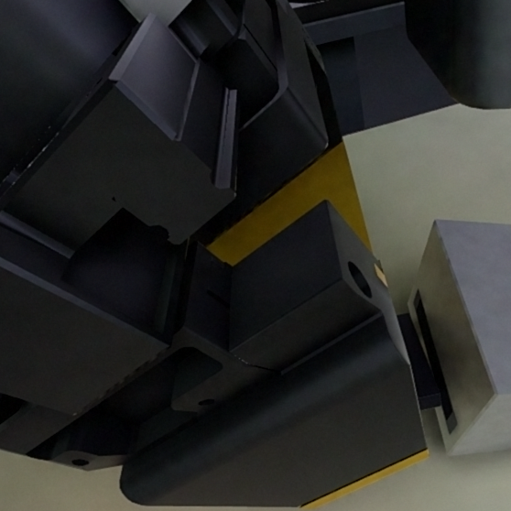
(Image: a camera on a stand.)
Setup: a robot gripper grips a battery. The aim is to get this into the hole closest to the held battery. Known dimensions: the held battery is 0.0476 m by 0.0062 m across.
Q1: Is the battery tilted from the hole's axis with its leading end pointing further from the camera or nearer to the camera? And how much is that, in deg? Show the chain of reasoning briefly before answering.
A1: If it were straight, the battery would be seen about 71° from end-on
It's seen about 83° from end-on
Its back end leans 83 - 71 = 12° further from the camera, so its leading end points nearer to the camera
=> 12 degrees nearer
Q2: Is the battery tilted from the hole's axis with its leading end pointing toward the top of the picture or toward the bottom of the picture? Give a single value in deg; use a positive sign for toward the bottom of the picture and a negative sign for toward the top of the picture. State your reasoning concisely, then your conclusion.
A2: Leading end at (423, 354)
10 mm back along its center line: (396, 360)
If it were straight, that would be at (396, 354)
The difference has a component of 5.0 px toward the bottom of the picture
At about 2.88 px/mm, that's 5.0 / 2.88 = 1.7 mm
Its back end leans asin(1.7 / 10) = 10° that way, so its leading end points toward the top of the picture
=> -10
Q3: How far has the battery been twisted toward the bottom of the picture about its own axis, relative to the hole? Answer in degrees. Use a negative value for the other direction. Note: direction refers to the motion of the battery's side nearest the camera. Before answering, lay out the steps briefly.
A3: Across its leading end, its midline runs from (423, 347) to (424, 360)
Matched to the hole, that would run from (423, 349) to (424, 358)
So it's rolled about 18° toward the top of the picture
=> -18
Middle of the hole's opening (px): (432, 355)
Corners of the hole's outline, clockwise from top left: (420, 298), (453, 411), (446, 421), (416, 310)
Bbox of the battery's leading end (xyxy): [409, 311, 442, 407]
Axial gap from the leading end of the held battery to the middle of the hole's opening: 2.9 mm
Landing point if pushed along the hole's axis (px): (431, 353)
